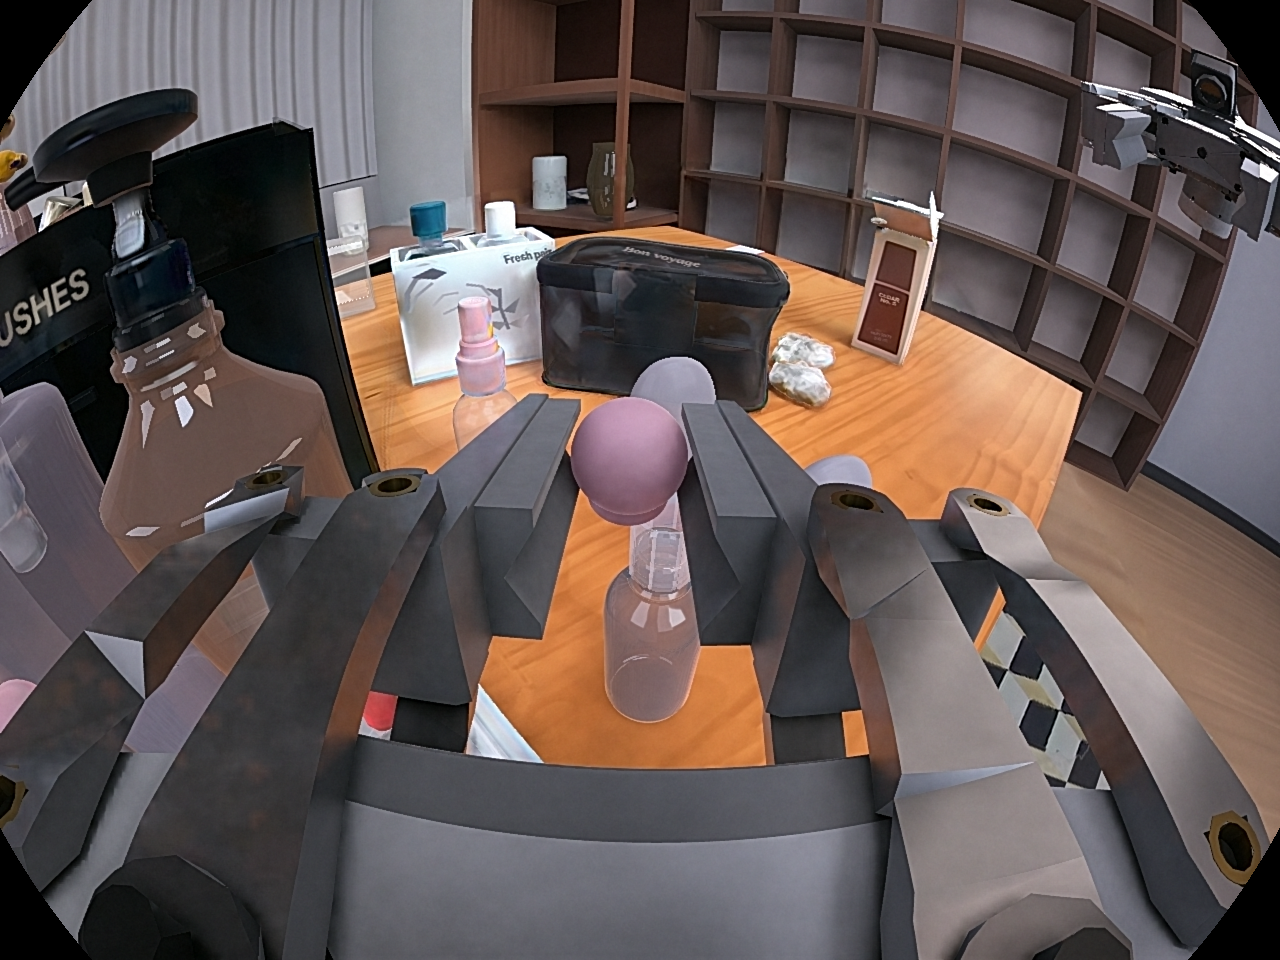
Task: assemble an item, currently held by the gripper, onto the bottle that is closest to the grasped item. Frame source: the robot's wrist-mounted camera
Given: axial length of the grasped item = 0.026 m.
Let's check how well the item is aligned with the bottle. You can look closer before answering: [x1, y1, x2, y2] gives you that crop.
[480, 320, 770, 610]
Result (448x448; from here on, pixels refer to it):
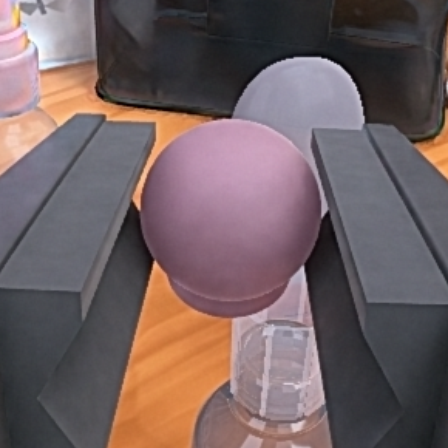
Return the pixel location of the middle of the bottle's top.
(289, 293)
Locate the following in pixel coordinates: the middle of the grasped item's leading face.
(228, 266)
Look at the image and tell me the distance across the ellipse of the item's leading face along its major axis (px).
126 px
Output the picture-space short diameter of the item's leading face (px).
100 px
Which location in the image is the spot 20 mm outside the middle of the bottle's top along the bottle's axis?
(300, 189)
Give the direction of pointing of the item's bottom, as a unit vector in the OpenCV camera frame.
[-0.04, 0.62, 0.78]
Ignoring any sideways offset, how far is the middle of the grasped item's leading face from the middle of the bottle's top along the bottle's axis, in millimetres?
5.3 mm
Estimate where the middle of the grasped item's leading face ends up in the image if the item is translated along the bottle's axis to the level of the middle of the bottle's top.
(227, 292)
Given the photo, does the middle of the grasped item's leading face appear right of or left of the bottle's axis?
left
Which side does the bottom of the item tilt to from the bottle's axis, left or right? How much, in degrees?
left, 0.5°
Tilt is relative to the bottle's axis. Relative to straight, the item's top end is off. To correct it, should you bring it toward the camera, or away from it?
away
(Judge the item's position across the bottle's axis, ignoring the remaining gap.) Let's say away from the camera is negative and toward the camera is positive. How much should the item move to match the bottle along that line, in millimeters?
-0.7 mm
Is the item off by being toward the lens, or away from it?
Toward the lens, 0.7 mm.
